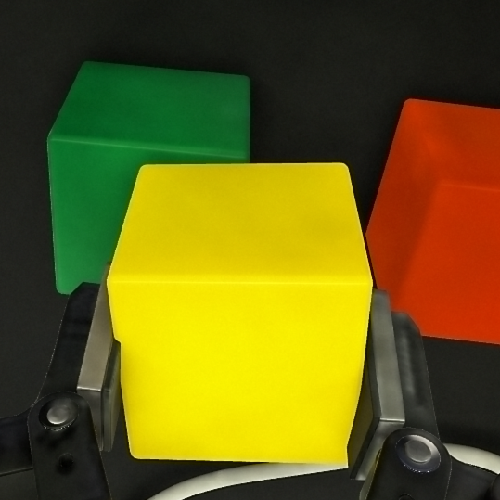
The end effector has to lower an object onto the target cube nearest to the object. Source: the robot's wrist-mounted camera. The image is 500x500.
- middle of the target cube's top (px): (144, 231)
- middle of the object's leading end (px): (243, 249)
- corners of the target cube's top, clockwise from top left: (45, 136), (250, 154), (229, 312), (54, 296)
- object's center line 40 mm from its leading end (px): (240, 349)
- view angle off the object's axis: 32.0°
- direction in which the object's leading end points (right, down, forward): [0.08, -0.58, 0.81]
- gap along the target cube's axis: 4.4 mm
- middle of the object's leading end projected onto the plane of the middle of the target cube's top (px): (243, 240)
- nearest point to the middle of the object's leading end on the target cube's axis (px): (142, 240)
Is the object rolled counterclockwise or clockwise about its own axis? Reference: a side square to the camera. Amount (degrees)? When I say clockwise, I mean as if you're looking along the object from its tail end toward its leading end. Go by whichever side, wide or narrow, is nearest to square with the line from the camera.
counterclockwise, 2.0°
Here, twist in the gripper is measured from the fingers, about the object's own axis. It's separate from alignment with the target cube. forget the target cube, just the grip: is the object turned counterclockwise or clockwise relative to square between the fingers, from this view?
counterclockwise
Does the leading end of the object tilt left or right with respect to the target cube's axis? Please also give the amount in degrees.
right, 0.9°
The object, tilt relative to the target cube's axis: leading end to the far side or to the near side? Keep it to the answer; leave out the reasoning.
far side
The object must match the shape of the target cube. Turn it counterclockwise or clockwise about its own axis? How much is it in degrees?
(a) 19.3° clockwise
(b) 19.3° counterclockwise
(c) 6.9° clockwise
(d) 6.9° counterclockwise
c
